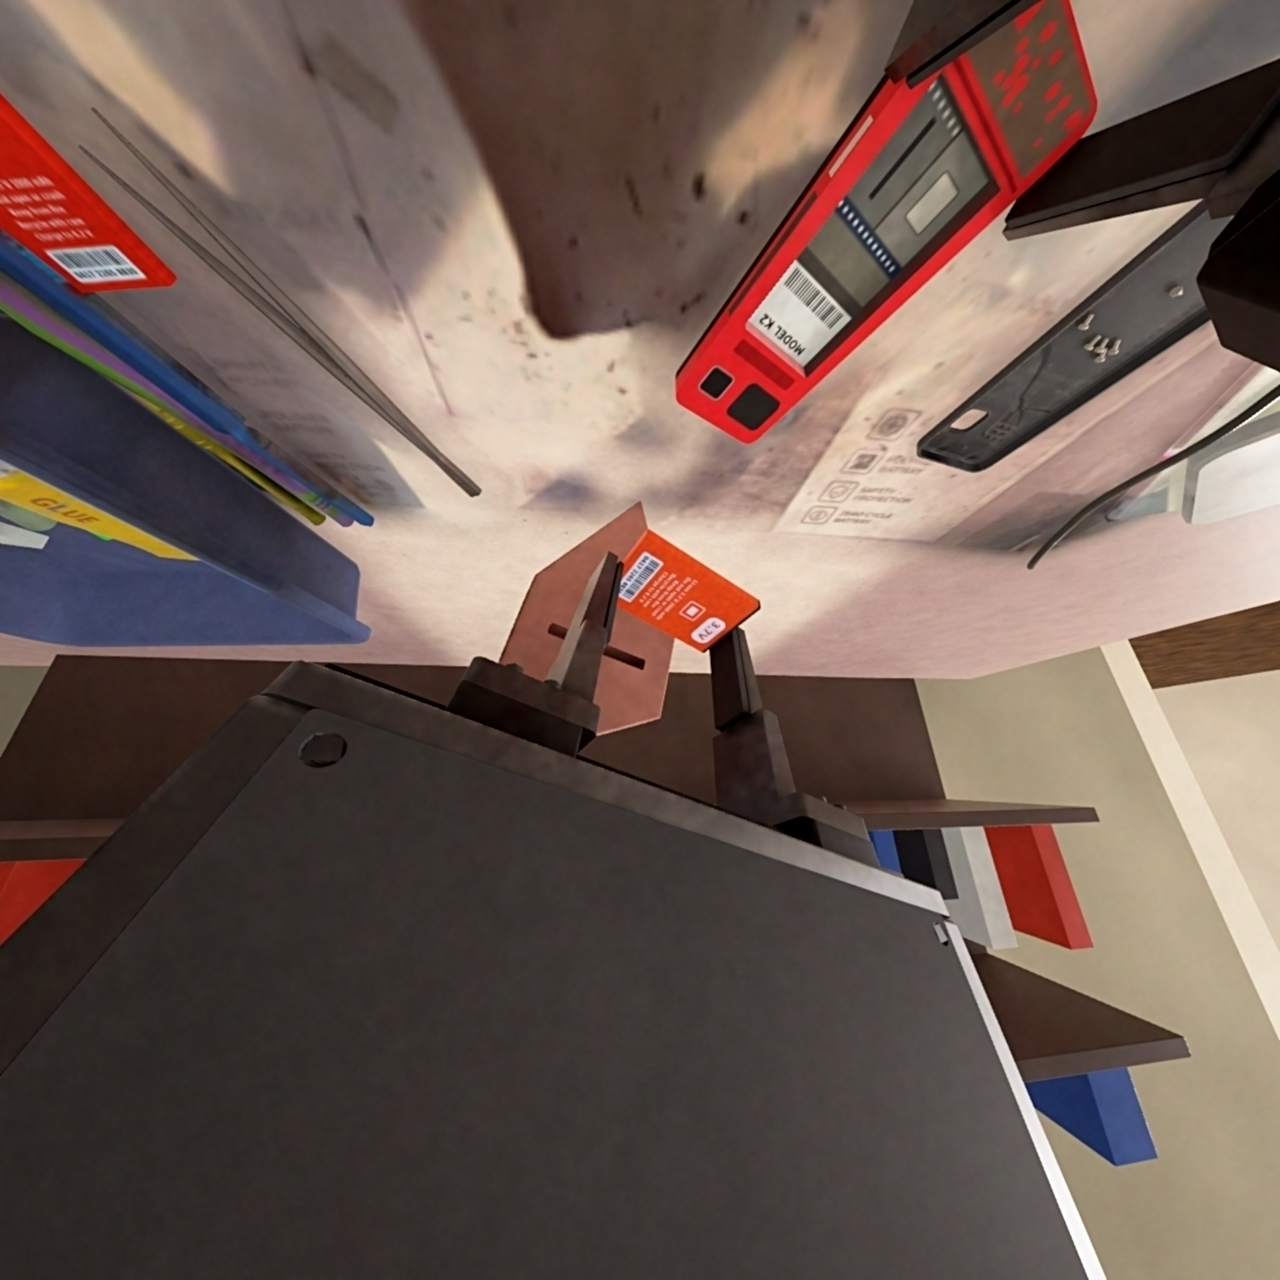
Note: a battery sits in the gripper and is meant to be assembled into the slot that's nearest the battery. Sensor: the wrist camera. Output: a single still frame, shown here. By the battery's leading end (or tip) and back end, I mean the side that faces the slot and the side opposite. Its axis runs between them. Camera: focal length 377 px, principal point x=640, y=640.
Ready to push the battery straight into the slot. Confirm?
Not yet. Swing the battery's back end 7° to the left and 15° toward the bottom of the picture, pivoting on its leading end. Turn it 4° anticlockwise, as seen from its back end. Move the battery 9.1 mm to the left and 1.1 mm toward the top of the picture. Then slide it straight in.
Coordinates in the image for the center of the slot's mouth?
x=598, y=647
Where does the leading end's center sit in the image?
x=654, y=622
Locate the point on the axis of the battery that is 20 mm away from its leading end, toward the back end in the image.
x=684, y=593
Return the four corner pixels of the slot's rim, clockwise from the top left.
x=550, y=621, x=645, y=660, x=643, y=670, x=546, y=632
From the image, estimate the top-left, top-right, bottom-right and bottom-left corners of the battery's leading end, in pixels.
x=601, y=588, x=704, y=645, x=703, y=654, x=599, y=597
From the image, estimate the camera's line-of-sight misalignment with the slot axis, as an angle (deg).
27°
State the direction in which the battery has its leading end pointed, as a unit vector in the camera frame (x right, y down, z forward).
[-0.53, 0.52, 0.67]
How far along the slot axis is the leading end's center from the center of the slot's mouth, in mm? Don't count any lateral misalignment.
42.0 mm
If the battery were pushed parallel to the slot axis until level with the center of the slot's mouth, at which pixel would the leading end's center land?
x=615, y=651
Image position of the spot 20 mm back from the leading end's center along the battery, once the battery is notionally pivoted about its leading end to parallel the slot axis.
x=680, y=604
